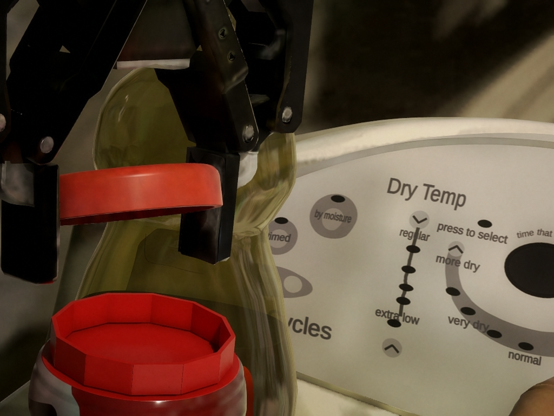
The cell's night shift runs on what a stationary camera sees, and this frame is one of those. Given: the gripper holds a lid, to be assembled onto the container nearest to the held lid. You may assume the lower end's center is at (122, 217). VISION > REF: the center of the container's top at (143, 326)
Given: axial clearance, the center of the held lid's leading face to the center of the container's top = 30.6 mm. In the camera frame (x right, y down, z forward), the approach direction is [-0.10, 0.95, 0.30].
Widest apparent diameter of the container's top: 182 px
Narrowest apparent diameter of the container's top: 71 px
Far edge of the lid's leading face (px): (129, 220)
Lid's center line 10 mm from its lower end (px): (119, 186)
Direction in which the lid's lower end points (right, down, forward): [0.10, 0.99, -0.04]
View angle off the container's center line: 67 degrees
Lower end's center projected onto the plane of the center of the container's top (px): (116, 305)
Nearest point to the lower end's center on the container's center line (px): (150, 235)
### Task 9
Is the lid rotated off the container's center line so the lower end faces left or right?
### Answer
Right
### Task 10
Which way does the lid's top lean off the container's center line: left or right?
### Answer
Left
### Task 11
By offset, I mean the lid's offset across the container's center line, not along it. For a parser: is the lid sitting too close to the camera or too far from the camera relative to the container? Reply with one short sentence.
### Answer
It is too far from the camera.
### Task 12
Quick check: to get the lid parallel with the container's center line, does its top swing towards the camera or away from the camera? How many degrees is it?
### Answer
21 degrees towards
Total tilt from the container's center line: 23 degrees
